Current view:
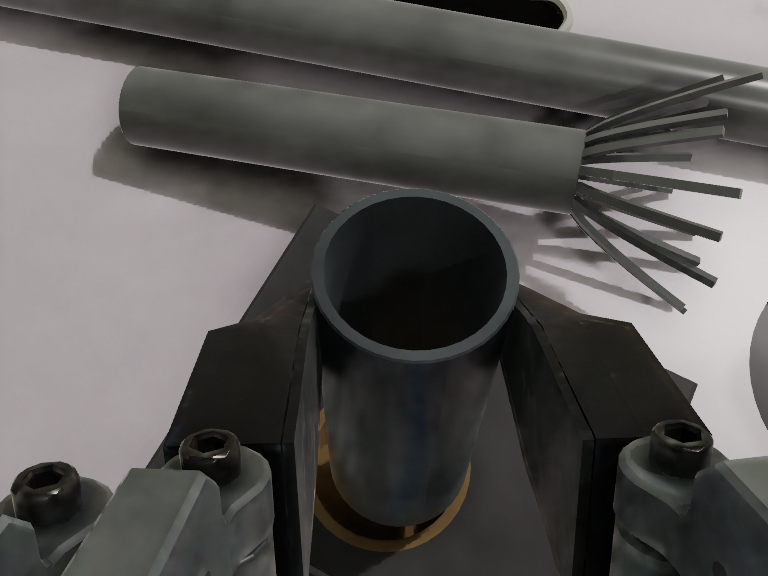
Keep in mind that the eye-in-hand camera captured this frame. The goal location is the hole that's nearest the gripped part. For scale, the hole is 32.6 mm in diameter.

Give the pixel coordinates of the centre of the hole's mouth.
(385, 463)
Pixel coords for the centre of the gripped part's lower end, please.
(398, 458)
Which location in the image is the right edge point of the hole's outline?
(460, 463)
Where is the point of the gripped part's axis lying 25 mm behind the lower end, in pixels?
(402, 410)
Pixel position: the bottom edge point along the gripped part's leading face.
(399, 527)
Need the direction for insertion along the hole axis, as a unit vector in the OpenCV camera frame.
[-0.02, 0.41, 0.91]
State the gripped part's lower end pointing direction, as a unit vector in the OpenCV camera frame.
[-0.02, 0.53, 0.85]
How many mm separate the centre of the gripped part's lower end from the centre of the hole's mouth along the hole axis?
Hard to tell from nearly end-on: about 0 to 15 mm. A side view would settle it.
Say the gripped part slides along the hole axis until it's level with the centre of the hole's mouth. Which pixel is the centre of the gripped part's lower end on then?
(397, 464)
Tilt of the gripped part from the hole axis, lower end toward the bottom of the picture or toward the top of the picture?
Down
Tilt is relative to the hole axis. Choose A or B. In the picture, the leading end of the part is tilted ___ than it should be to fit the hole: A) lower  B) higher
A
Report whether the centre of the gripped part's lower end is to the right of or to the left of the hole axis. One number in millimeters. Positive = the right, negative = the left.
2.6
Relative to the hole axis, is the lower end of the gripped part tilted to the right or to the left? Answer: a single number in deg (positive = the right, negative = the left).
0
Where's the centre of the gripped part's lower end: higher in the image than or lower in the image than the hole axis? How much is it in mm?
Lower, 0.4 mm
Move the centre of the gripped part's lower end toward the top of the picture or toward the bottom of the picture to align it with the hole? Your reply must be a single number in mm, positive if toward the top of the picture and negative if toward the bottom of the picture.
0.4
